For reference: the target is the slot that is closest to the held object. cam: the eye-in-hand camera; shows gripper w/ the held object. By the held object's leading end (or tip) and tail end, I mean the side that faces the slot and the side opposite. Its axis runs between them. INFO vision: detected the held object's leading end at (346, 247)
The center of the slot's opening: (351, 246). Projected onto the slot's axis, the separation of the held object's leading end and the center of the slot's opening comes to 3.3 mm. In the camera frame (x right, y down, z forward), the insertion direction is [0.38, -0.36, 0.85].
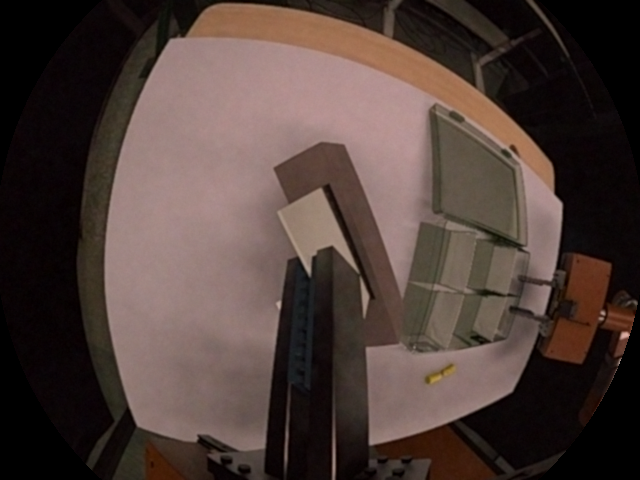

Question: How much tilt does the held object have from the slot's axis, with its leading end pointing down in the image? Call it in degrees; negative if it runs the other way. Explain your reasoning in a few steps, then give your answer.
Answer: Leading end at (346, 247)
10 mm back along its center line: (342, 256)
If it were straight, that would be at (340, 255)
The difference has a component of 0.7 px down in the image
At about 2.02 px/mm, that's 0.7 / 2.02 = 0.3 mm
Its tail end leans asin(0.3 / 10) = 2° that way, so its leading end points up in the image
So: -2

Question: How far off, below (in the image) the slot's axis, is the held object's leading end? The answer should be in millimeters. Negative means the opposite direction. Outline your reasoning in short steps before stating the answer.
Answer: Leading end at (346, 247), slot at (351, 246)
Gap along the axis ≈ 3.3 mm
Pushed straight in, it lands at (348, 244)
Its miss has a component of 1.7 px up in the image
Scale that way ≈ 1.86 px/mm
Offset = 1.7 / 1.86 = 0.9 mm
So: -0.9

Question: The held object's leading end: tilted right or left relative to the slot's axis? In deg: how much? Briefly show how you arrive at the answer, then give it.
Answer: Leading end at (346, 247)
10 mm back along its center line: (342, 256)
If it were straight, that would be at (340, 255)
The difference has a component of 1.8 px right
At about 2.2 px/mm, that's 1.8 / 2.2 = 0.8 mm
Its tail end leans asin(0.8 / 10) = 5° that way, so its leading end points left
So: left, 5°
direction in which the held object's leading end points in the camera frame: [0.30, -0.40, 0.87]
